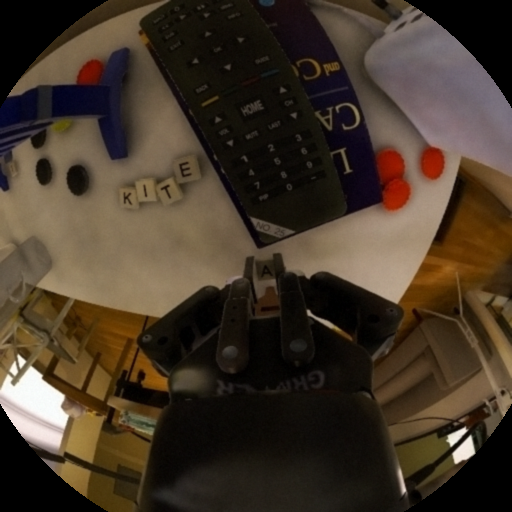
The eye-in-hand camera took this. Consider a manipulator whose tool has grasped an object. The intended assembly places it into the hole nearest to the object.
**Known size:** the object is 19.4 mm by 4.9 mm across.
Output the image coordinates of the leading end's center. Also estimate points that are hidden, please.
(267, 279)
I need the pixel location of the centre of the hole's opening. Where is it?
(271, 308)
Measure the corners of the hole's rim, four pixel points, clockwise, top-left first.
(260, 307), (281, 305), (282, 309), (260, 311)
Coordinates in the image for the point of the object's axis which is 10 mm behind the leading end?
(265, 269)
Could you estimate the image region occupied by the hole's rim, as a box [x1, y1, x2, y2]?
[260, 305, 282, 311]
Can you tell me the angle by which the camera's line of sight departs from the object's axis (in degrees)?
57
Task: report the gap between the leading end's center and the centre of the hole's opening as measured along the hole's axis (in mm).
33.7
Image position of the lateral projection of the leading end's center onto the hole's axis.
(267, 282)
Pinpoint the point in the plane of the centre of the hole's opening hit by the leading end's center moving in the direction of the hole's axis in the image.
(270, 305)
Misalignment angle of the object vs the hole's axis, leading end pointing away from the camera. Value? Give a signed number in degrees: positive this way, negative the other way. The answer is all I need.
-7
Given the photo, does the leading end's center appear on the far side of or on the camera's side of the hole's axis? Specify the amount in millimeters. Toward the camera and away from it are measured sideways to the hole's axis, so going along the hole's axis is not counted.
4.4 mm to the far side
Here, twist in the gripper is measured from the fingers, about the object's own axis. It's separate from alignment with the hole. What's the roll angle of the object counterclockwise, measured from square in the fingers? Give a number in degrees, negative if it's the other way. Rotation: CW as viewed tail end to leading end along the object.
0
